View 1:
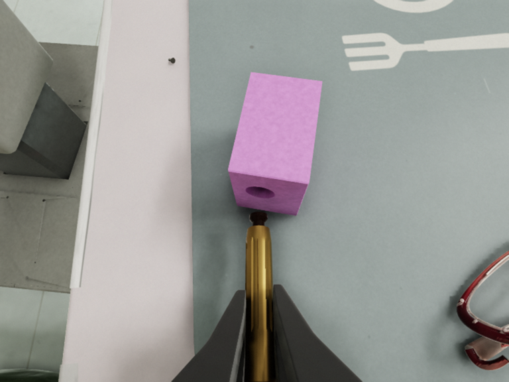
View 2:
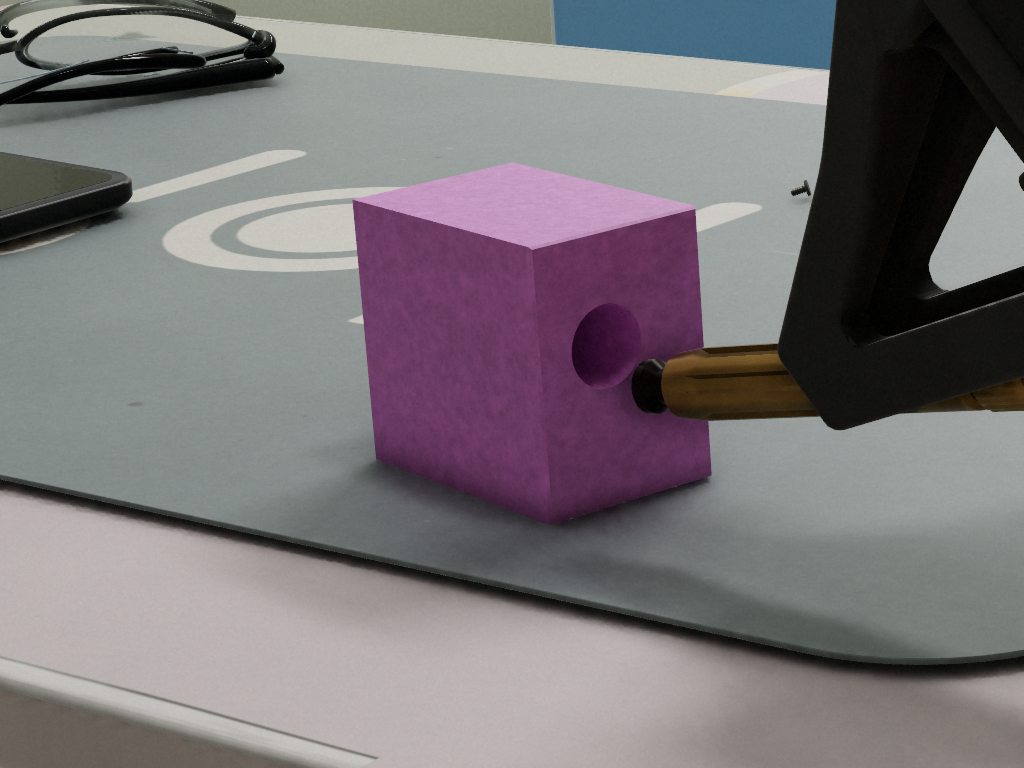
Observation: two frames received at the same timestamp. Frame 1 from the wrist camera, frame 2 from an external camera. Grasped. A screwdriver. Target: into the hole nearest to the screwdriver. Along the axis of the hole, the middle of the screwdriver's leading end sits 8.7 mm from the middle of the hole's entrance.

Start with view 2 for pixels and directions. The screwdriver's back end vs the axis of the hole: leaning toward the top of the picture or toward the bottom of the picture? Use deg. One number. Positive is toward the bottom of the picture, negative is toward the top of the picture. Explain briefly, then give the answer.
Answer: Leading end at (648, 386)
20 mm back along its center line: (751, 381)
If it were straight, that would be at (735, 414)
The difference has a component of 35.4 px toward the top of the picture
At about 7.07 px/mm, that's 35.4 / 7.07 = 5.0 mm
Its back end leans asin(5.0 / 20) = 14° that way, so its leading end points toward the bottom of the picture
So: -14
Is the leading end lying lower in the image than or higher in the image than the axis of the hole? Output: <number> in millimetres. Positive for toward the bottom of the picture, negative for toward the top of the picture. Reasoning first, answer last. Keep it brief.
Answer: Leading end at (648, 386), hole at (606, 346)
Gap along the axis ≈ 8.7 mm
Pushed straight in, it lands at (612, 375)
Its miss has a component of 26.4 px toward the bottom of the picture
Scale that way ≈ 6.76 px/mm
Offset = 26.4 / 6.76 = 3.9 mm
So: 3.9
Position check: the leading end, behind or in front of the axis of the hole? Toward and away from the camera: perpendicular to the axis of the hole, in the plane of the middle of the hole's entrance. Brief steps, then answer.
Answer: View 2: leading end at (648, 386), hole at (606, 346)
View 1: leading end at (258, 215), hole at (260, 192)
Let g be the gap along the axis, d the offset away from view 2's camera, and s the offset downward in view 2
s ≈ 3.9 mm
In view 2 it looks 7.6 mm out along the axis: 0.63 g + 0.78 d = 7.6
In view 1 it looks 9.8 mm out along the axis: 0.94 g + 0.13 d + 0.32 s = 9.8
Solving: g = 8.7 mm, d = 2.7 mm
So: Behind
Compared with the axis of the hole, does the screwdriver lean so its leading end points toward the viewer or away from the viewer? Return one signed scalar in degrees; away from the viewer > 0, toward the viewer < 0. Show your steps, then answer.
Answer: If it were straight, the screwdriver would be seen about 40° from end-on
It's seen about 46° from end-on
Its back end leans 46 - 40 = 6° away from the viewer, so its leading end points toward the viewer
So: -6
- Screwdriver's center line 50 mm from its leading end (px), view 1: (259, 344)
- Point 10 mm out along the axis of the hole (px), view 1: (255, 214)
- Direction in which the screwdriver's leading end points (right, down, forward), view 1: [0.00, -0.85, 0.52]
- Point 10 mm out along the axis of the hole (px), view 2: (648, 358)
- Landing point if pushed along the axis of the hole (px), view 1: (261, 196)
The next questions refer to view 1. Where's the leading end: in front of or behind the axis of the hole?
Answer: Behind
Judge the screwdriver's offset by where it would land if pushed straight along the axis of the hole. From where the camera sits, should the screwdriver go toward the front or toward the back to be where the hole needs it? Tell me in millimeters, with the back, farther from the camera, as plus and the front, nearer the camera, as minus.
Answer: -4.7 mm
